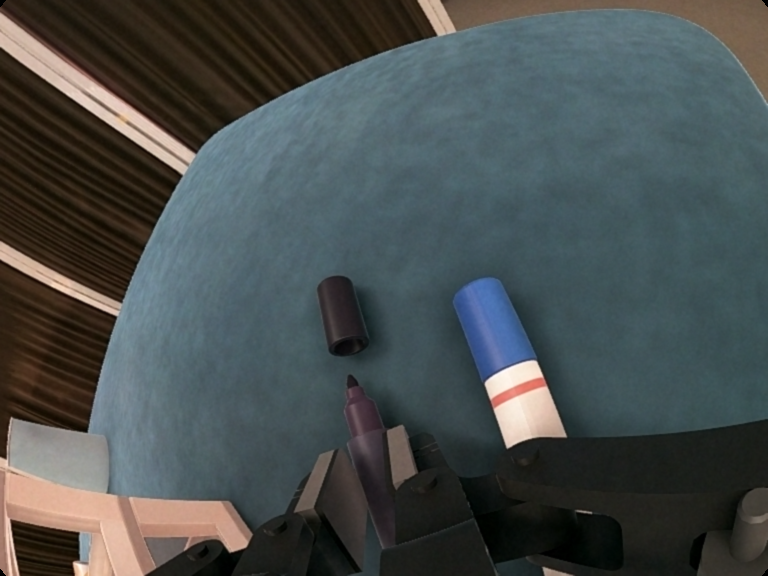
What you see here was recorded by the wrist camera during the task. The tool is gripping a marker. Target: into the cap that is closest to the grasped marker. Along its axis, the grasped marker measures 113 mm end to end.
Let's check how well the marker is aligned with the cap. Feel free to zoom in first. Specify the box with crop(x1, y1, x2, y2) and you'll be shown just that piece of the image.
crop(280, 310, 420, 450)
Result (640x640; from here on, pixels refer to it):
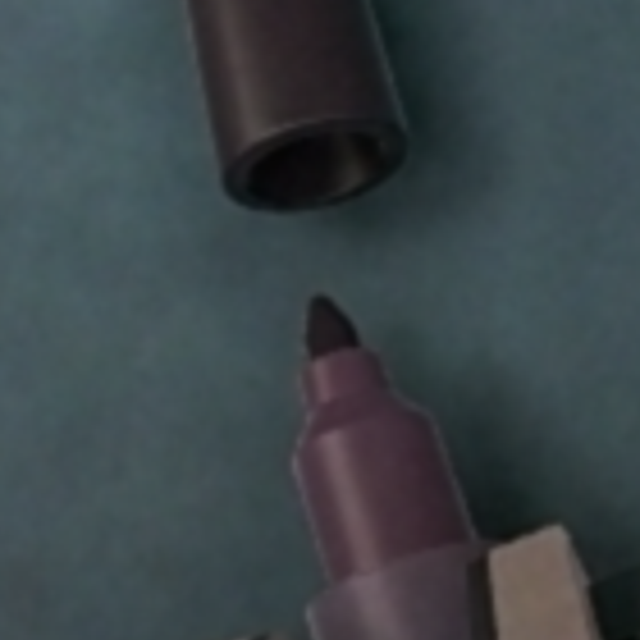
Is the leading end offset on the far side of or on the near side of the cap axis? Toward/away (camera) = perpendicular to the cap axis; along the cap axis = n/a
Near side
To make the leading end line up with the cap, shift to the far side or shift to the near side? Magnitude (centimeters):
0.33 cm to the far side
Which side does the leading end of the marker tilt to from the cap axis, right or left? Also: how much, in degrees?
3 degrees left
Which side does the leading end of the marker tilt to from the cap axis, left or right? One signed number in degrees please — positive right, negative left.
-3
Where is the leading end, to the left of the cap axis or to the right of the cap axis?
Left
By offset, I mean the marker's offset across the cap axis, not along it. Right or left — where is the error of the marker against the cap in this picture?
Left
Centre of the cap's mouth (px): (316, 169)
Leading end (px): (317, 296)
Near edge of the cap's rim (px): (309, 137)
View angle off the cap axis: 64 degrees
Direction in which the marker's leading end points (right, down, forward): [-0.32, -0.74, 0.59]
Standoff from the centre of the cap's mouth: 1.34 cm
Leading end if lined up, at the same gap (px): (351, 303)
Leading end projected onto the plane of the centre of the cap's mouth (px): (283, 160)
